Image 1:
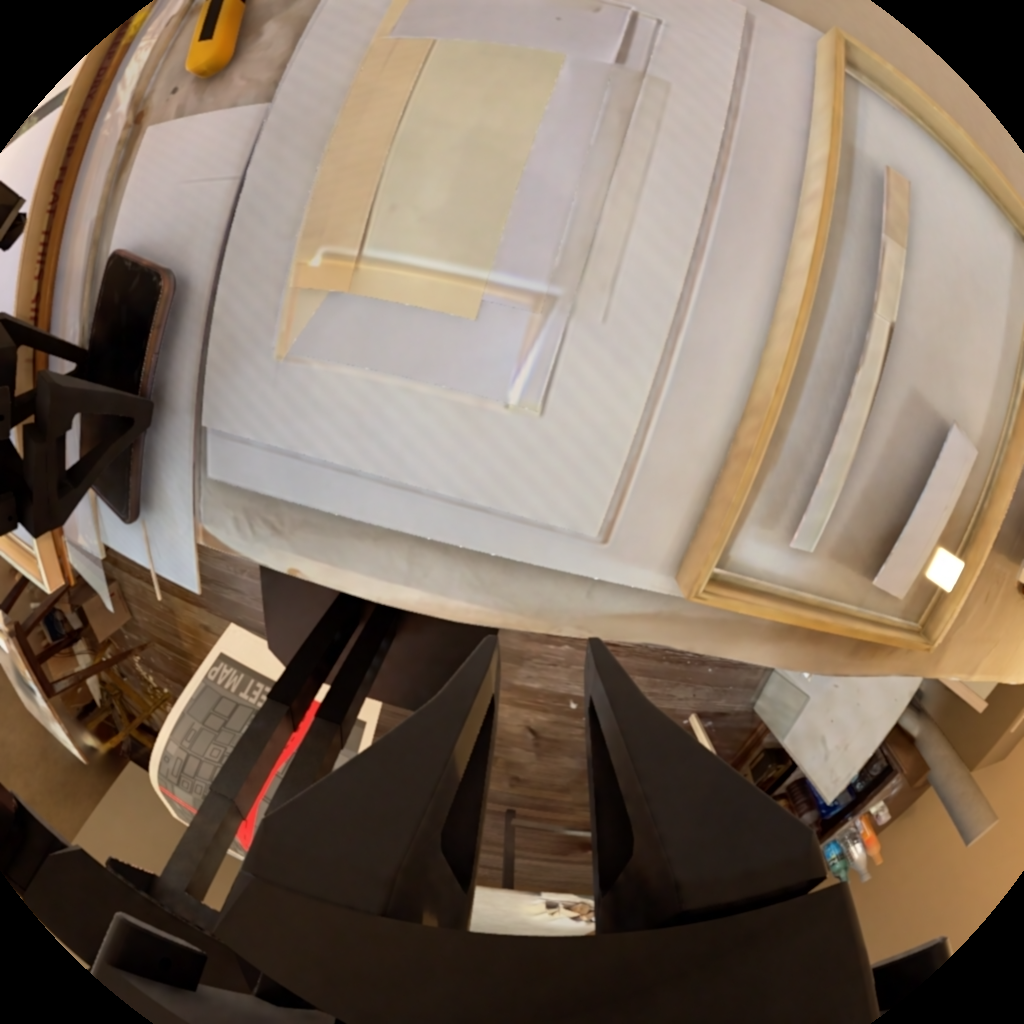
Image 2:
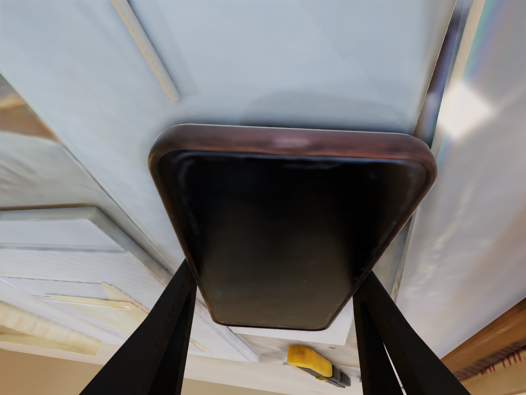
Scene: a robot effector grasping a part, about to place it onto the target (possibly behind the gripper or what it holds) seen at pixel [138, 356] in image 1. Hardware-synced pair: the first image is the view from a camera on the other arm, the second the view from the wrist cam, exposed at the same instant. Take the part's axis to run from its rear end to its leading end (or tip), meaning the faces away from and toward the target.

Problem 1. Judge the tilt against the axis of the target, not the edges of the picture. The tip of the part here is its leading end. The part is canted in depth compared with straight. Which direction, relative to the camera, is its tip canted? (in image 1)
Toward the camera
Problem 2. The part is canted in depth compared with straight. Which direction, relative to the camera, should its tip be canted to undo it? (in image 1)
Away from the camera
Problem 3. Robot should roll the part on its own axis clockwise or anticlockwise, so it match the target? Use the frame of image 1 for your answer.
anticlockwise
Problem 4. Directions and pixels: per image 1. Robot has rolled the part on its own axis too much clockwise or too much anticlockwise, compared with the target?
clockwise
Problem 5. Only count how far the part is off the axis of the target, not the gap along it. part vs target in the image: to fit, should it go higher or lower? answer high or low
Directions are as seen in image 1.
high
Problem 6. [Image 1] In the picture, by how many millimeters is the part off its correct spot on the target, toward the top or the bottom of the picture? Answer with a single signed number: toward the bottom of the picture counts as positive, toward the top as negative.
+16.0 mm
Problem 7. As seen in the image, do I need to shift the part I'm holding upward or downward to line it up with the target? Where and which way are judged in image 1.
upward
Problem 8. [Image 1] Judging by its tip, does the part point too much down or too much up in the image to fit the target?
down
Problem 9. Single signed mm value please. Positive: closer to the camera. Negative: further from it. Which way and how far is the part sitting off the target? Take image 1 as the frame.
-14.6
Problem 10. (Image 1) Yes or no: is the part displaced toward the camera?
No
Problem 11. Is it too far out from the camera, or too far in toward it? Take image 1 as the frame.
Too far out from the camera, 14.6 mm.
